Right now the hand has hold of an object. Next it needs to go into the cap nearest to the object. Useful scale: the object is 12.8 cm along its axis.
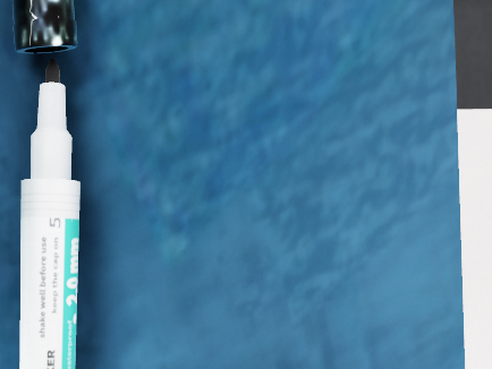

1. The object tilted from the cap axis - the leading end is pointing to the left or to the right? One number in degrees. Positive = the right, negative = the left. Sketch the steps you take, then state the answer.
Leading end at (52, 60)
50 mm back along its center line: (49, 248)
If it were straight, that would be at (65, 243)
The difference has a component of 16.0 px to the left
At about 3.37 px/mm, that's 16.0 / 3.37 = 4.7 mm
Its back end leans asin(4.7 / 50) = 5° that way, so its leading end points to the right
Answer: +5

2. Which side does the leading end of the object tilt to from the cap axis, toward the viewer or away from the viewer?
away

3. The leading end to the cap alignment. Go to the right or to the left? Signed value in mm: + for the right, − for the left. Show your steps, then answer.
Leading end at (52, 60), cap at (46, 49)
Gap along the axis ≈ 2.4 mm
Pushed straight in, it lands at (52, 50)
Its miss has a component of 5.8 px to the right
Scale that way ≈ 3.79 px/mm
Offset = 5.8 / 3.79 = 1.5 mm
Answer: -1.5

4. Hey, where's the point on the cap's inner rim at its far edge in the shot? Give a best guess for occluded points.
(46, 52)

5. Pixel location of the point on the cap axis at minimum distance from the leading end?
(47, 59)

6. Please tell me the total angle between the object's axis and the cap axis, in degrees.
14°

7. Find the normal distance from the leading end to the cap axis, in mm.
2.4 mm
